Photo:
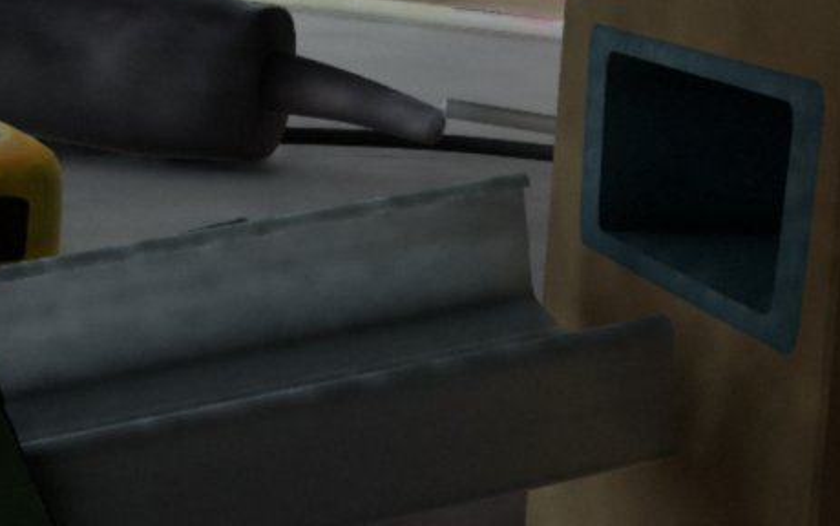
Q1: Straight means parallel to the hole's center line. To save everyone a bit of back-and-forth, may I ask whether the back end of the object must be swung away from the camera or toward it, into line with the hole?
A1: Toward
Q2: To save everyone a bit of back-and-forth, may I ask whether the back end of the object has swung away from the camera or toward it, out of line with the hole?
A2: Away
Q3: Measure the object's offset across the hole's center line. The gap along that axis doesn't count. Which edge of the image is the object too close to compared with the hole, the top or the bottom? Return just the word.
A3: bottom
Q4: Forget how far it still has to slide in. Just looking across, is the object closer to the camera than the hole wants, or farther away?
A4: farther away
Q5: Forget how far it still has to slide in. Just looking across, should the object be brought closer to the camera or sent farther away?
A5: closer
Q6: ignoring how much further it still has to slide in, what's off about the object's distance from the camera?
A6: it's too far
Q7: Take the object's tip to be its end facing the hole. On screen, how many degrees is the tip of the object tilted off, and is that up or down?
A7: 12°, up
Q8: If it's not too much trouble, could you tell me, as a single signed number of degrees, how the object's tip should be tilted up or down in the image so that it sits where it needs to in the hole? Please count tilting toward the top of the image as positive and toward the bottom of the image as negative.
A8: -12°
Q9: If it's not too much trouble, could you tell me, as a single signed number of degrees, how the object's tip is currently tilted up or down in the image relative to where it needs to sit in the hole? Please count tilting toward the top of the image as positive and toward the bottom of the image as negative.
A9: +12°
